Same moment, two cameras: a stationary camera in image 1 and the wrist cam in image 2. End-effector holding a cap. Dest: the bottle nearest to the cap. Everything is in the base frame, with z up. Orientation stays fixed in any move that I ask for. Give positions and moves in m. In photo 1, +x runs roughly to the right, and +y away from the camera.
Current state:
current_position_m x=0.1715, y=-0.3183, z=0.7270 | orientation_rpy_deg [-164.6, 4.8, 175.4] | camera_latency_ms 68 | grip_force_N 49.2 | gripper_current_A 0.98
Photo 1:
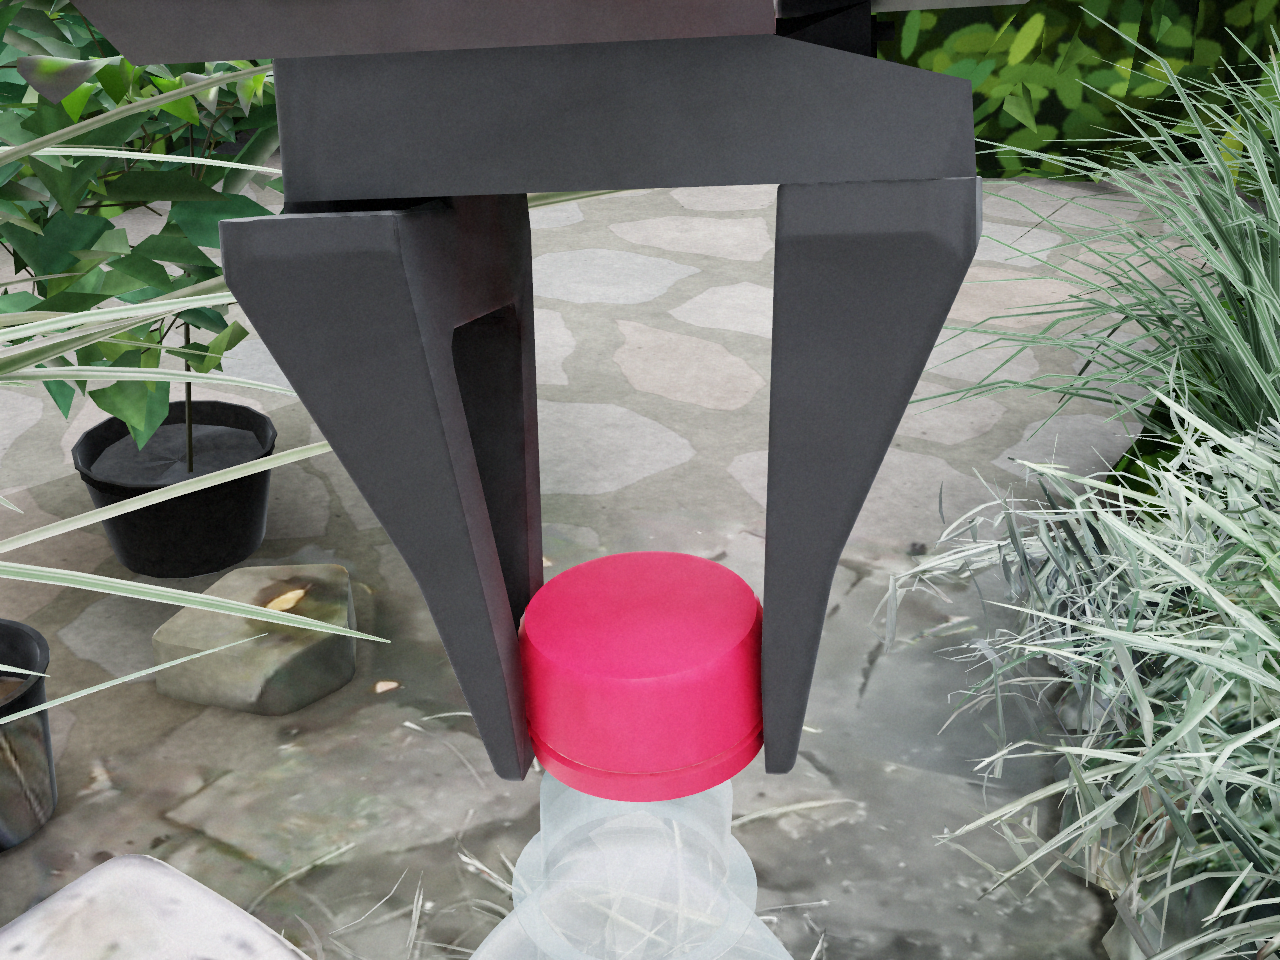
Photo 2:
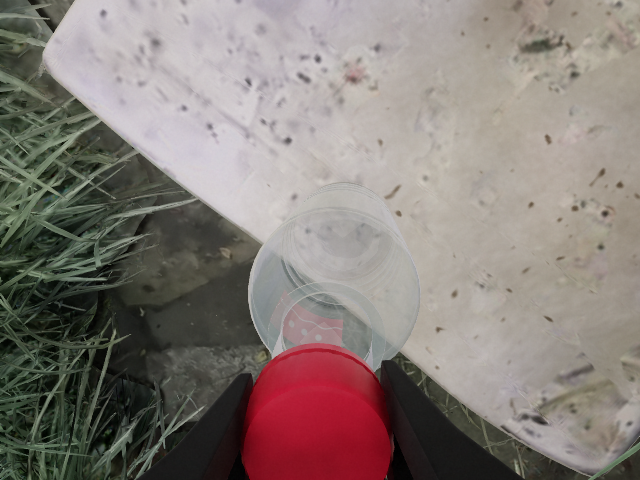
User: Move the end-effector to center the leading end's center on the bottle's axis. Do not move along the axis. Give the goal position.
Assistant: x=0.1701, y=-0.3258, z=0.7270
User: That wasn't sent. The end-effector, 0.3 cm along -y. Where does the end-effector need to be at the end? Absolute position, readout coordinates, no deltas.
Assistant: x=0.1715, y=-0.3213, z=0.7270
